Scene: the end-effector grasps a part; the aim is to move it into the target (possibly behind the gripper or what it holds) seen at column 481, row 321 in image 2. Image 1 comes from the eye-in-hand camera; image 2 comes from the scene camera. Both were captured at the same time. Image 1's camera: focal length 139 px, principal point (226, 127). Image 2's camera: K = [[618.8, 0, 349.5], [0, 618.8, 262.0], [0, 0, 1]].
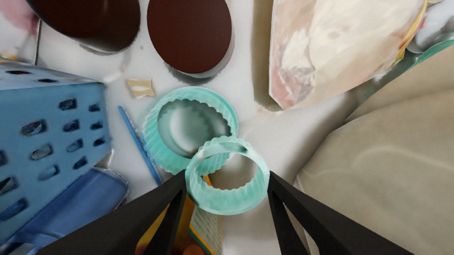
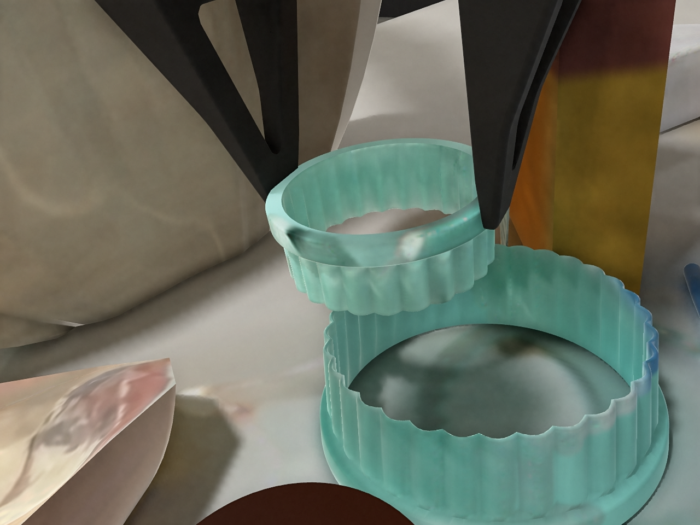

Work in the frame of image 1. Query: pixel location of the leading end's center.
(227, 165)

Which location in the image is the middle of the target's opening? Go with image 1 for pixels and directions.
(188, 142)

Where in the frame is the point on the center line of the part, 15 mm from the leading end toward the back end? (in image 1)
(227, 176)

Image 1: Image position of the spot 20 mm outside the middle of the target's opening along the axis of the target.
(181, 155)

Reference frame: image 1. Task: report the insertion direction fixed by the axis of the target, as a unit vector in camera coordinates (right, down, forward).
[-0.01, -0.37, 0.93]

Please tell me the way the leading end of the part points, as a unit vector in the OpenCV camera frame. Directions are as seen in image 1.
[-0.01, -0.37, 0.93]

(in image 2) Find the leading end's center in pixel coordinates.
(391, 254)

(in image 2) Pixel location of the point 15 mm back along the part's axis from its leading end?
(385, 211)

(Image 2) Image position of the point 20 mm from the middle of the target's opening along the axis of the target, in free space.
(478, 255)

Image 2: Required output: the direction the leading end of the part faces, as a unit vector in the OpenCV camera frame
[0.14, 0.84, 0.52]

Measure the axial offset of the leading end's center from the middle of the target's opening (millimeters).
1.6

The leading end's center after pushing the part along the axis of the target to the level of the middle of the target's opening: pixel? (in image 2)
(391, 259)

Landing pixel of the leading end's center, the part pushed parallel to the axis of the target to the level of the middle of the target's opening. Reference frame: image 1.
(227, 164)

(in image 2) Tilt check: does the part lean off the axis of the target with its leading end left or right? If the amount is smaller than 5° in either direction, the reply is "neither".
neither

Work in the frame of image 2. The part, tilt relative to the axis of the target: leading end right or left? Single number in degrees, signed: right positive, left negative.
0.1

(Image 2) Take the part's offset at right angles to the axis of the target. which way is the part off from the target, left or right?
left

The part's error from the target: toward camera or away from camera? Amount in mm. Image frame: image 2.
Away from camera, 34.4 mm.

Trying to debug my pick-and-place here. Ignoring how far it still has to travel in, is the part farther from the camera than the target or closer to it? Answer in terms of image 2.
Farther

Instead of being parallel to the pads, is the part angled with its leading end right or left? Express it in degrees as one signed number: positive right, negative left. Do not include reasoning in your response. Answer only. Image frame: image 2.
0.8

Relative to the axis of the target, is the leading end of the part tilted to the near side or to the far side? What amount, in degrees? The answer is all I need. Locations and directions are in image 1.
0.3° to the far side
